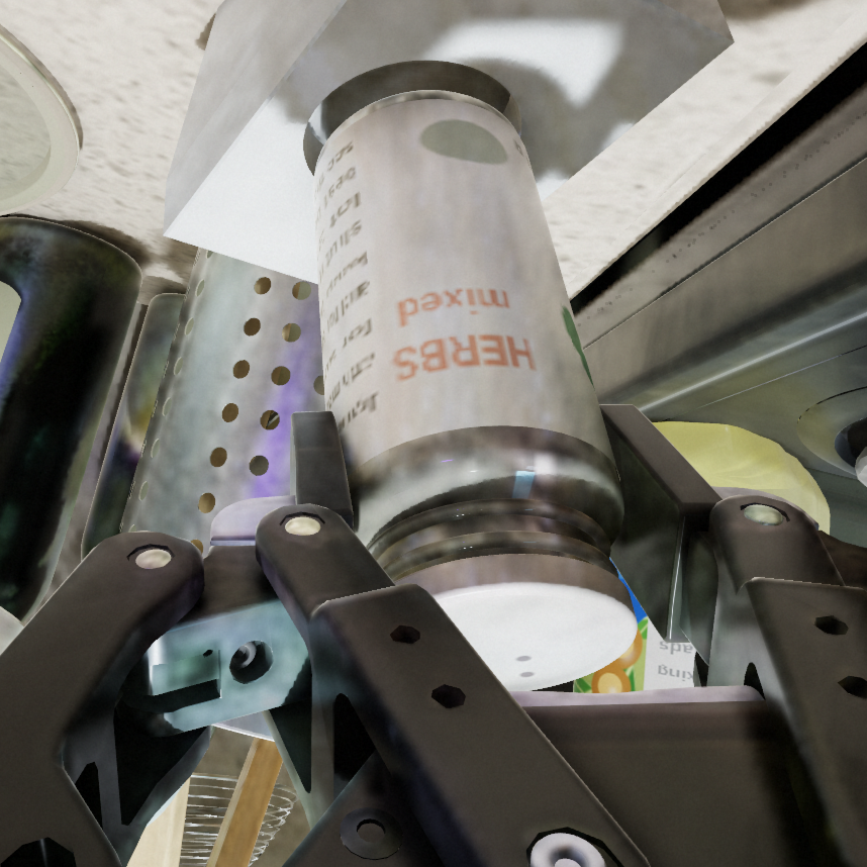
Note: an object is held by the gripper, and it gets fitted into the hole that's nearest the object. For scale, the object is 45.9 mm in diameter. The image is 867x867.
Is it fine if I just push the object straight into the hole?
Not yet. Tilt the object's back end 7° to the far side, pivoting on its leading end. Shift the object 0.6 mm left and 3.8 mm to the near side. Then push it straight in.

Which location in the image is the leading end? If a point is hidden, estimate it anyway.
(417, 167)

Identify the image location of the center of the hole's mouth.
(411, 142)

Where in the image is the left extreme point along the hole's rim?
(304, 157)

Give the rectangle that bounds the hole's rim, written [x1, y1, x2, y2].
[303, 60, 521, 210]

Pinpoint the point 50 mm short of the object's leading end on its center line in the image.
(447, 348)

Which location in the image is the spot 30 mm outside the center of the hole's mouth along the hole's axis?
(425, 253)

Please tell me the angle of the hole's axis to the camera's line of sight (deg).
48°

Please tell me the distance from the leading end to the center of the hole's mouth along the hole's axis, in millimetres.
4.0 mm

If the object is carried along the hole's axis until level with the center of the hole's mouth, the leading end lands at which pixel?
(415, 153)

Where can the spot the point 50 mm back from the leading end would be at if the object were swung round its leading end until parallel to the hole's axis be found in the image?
(443, 367)
